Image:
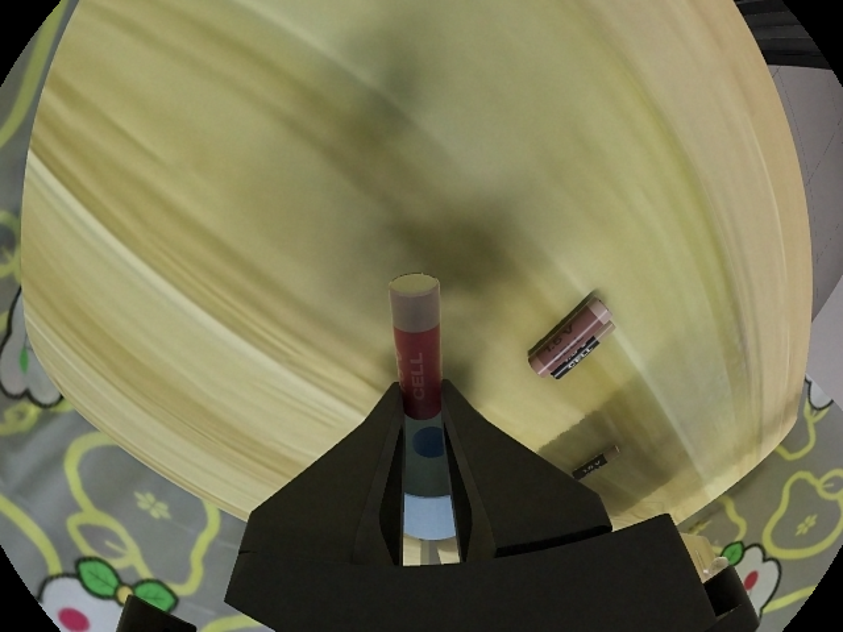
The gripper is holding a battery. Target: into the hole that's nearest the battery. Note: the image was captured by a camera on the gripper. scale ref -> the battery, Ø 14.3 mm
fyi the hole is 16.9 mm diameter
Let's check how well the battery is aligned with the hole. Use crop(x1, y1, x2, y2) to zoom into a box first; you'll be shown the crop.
crop(310, 260, 570, 520)
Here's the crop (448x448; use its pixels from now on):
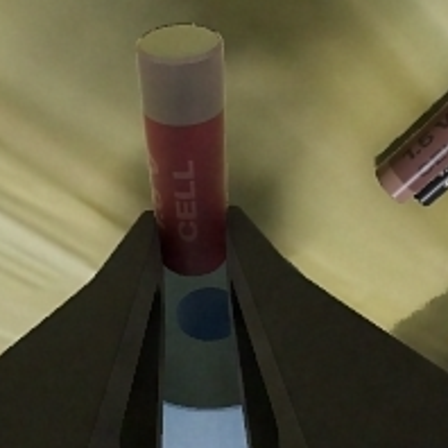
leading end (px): (194, 256)
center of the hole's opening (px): (209, 313)
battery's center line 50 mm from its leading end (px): (179, 42)
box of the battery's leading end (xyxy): [161, 233, 226, 281]
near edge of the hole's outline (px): (211, 341)
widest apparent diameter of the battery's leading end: 65 px
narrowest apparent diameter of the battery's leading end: 47 px
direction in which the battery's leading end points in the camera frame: [0.05, 0.85, 0.52]
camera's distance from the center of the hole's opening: 14.3 cm
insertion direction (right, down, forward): [0.04, 0.86, 0.51]
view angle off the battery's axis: 43 degrees
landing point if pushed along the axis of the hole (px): (198, 323)
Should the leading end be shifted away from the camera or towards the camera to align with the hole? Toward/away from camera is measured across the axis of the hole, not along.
away
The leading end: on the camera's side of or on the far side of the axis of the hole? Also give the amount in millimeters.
camera's side, 2.9 mm
